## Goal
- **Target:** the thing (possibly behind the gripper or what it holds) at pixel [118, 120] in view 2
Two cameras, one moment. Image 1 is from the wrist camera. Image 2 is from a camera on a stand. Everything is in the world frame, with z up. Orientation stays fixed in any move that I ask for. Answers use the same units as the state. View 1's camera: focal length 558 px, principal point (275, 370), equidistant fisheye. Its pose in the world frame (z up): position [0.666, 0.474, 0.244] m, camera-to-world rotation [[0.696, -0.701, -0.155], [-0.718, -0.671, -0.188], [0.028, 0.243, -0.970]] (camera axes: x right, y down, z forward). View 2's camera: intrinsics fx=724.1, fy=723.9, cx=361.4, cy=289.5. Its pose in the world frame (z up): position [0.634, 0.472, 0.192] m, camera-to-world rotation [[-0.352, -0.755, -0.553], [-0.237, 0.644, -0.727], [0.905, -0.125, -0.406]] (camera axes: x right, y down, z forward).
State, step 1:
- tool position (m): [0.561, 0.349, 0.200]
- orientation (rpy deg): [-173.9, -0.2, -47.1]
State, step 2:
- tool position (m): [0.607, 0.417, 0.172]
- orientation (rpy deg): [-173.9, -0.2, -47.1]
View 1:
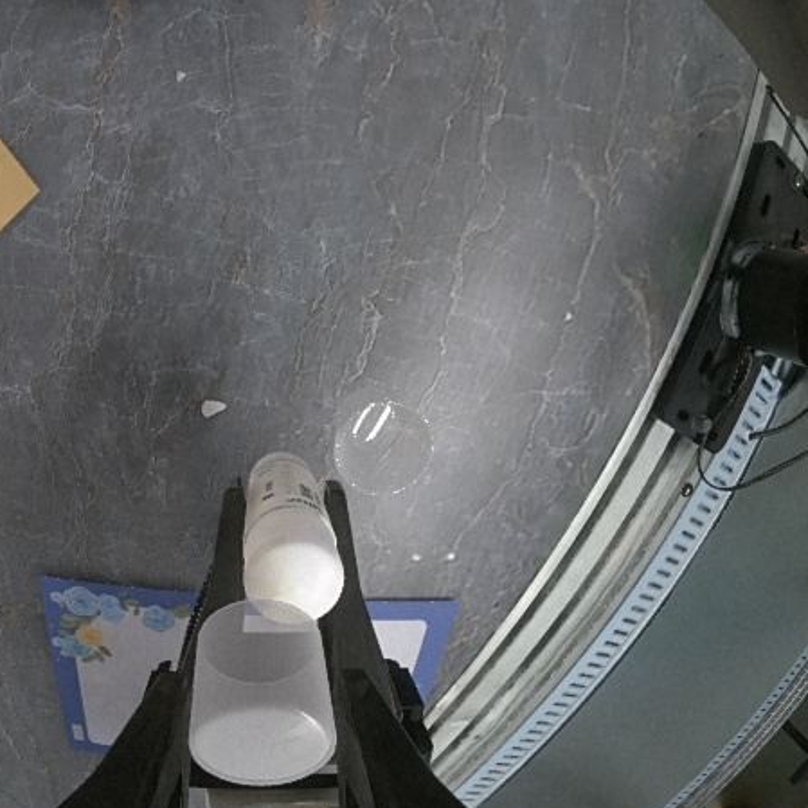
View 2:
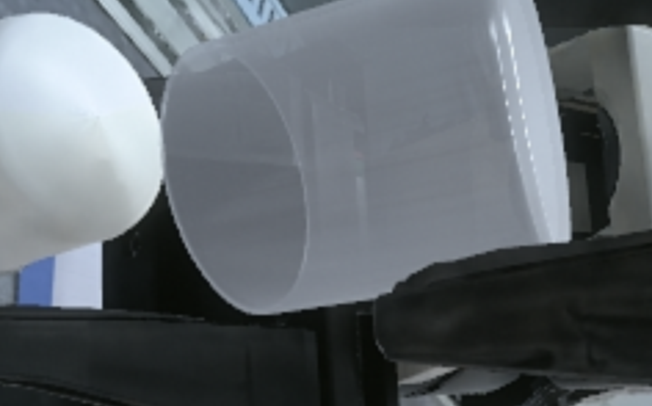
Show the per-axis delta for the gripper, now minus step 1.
[0.046, 0.068, -0.028]
